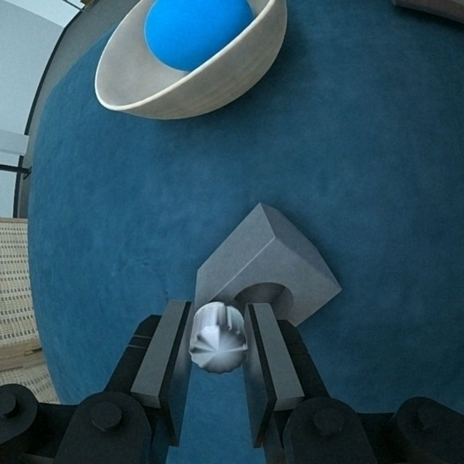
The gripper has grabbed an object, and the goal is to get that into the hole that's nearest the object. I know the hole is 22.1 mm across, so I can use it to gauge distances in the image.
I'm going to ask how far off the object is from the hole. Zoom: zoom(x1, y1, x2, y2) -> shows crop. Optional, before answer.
zoom(90, 194, 360, 464)
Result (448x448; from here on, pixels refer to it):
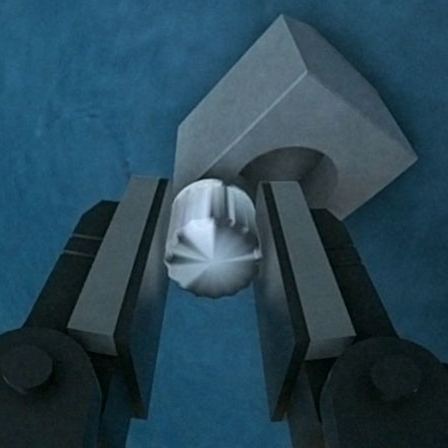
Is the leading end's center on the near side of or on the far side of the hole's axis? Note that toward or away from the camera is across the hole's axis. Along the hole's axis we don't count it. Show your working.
Leading end at (212, 218), hole at (286, 186)
Gap along the axis ≈ 5.6 mm
Pushed straight in, it lands at (212, 198)
Its miss has a component of 3.0 px to the far side
Scale that way ≈ 3.19 px/mm
Offset = 3.0 / 3.19 = 0.9 mm
Answer: far side
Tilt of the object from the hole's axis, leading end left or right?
left
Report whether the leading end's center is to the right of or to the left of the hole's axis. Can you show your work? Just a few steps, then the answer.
Leading end at (212, 218), hole at (286, 186)
Gap along the axis ≈ 5.6 mm
Pushed straight in, it lands at (212, 198)
Its miss has a component of 75.3 px left
Scale that way ≈ 4.83 px/mm
Offset = 75.3 / 4.83 = 15.6 mm
Answer: left
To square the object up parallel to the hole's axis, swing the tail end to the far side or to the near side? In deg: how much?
far side, 28 degrees
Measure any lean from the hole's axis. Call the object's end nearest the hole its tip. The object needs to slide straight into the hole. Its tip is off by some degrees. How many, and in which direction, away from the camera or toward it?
28 degrees, away from the camera.
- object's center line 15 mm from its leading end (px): (213, 253)
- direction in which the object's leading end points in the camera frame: [-0.06, 0.00, 1.00]
